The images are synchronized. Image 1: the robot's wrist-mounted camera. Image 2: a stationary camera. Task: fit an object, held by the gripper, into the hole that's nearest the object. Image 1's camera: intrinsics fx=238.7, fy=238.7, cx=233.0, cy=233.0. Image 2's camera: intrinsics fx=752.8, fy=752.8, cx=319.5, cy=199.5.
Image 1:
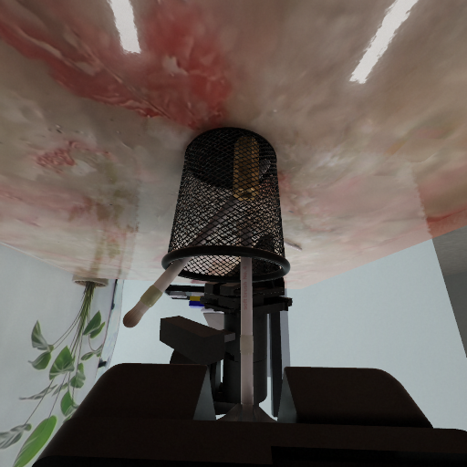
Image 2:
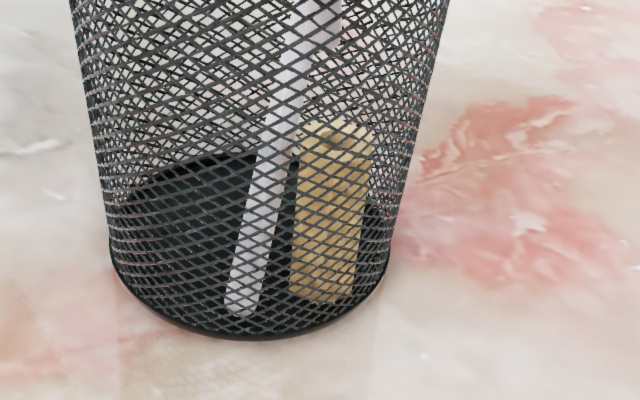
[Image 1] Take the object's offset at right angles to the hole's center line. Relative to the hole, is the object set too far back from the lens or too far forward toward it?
Too far back from the lens, 5 mm.
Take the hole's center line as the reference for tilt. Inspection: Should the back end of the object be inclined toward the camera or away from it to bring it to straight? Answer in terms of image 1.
The back end should be inclined 6° toward the camera.
